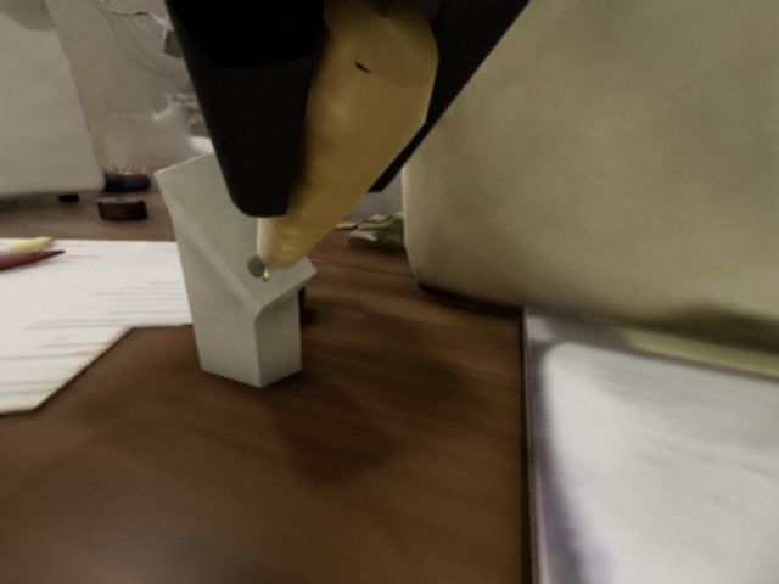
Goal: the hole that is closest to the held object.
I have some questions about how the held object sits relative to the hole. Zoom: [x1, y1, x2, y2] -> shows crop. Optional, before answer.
[210, 200, 340, 330]
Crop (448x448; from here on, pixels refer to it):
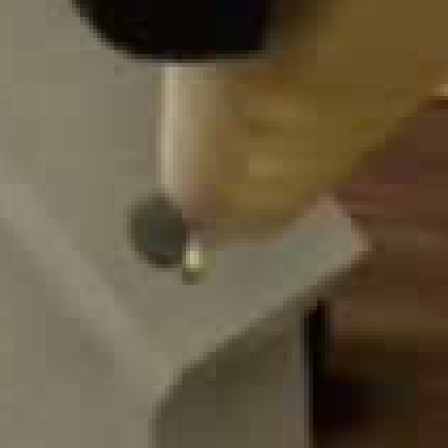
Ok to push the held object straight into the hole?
No. Shift the held object 1.0 mm to the left and 5.5 mm toward the top of the picture. Then push it straight in.
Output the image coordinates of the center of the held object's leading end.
(189, 276)
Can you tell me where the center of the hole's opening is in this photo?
(169, 229)
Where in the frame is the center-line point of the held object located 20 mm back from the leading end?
(231, 190)
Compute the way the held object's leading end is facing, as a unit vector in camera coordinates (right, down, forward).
[-0.45, 0.18, 0.88]
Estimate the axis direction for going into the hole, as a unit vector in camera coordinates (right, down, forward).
[-0.45, 0.19, 0.87]
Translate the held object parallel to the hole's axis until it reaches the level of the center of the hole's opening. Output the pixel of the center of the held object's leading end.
(177, 304)
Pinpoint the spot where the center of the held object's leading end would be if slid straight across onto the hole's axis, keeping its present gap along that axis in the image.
(180, 194)
